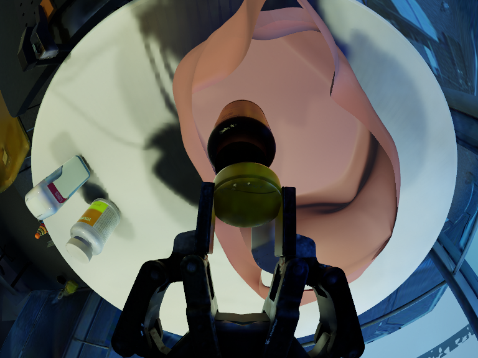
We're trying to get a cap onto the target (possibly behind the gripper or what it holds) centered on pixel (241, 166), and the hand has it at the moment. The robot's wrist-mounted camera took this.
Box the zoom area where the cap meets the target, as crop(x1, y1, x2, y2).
crop(180, 130, 290, 240)
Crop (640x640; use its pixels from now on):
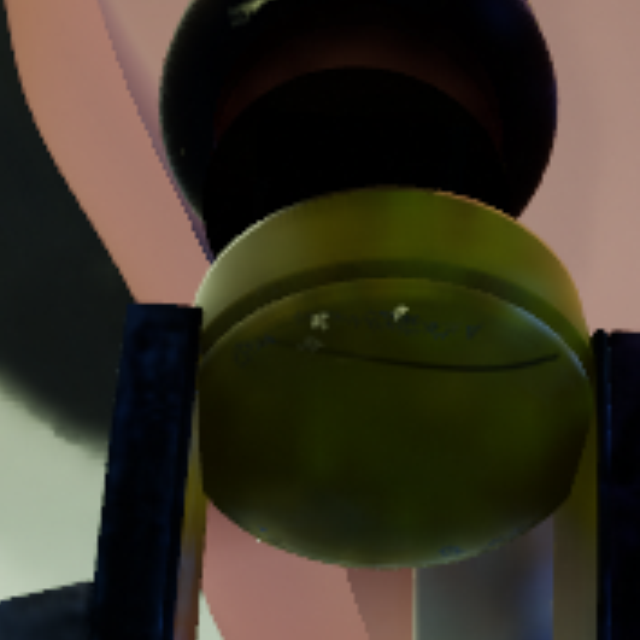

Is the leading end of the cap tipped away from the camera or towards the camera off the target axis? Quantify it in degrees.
towards, 12°

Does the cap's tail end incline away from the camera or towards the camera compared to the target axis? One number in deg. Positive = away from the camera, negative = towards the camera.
12

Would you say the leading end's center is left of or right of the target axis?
right

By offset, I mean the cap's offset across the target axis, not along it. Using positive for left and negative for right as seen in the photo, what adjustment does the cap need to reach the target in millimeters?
+3.3 mm

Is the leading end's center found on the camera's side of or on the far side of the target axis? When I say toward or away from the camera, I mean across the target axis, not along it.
far side

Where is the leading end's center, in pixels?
[387, 344]

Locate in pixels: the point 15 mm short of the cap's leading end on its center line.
[389, 456]

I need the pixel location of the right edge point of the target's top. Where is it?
[511, 212]

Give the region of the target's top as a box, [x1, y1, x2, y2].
[203, 66, 510, 342]

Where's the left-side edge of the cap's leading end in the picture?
[191, 344]

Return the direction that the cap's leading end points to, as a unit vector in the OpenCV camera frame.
[0.01, -0.66, 0.75]

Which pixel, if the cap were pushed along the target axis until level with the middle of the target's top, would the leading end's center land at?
[386, 305]

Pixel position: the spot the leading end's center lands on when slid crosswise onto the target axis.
[354, 248]
